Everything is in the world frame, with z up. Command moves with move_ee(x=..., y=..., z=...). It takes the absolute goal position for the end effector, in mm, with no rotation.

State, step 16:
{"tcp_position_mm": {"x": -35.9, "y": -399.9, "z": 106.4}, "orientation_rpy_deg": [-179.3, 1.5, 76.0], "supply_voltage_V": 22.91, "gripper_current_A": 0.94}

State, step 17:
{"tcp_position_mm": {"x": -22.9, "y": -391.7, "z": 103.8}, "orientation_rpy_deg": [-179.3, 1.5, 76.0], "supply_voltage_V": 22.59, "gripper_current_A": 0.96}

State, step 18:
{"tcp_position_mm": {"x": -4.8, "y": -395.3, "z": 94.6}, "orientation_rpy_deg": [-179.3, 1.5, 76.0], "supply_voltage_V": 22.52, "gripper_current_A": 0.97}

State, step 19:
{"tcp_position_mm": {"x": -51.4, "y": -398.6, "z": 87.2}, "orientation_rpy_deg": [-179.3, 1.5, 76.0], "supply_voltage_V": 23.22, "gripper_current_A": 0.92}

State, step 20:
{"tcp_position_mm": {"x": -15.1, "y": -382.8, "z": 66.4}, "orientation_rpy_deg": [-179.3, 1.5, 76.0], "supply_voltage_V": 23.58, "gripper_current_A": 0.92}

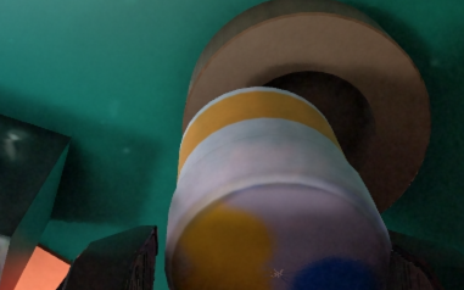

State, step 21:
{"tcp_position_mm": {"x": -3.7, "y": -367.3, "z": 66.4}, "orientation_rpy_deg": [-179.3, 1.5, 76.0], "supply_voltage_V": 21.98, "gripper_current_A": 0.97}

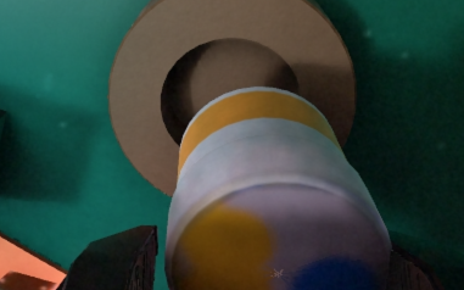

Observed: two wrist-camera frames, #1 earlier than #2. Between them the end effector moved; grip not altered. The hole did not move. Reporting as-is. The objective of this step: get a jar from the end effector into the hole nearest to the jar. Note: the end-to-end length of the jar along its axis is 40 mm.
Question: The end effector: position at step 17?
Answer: {"x": -22.9, "y": -391.7, "z": 103.8}

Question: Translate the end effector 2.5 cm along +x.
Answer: move_ee(x=21.3, y=-367.3, z=66.4)
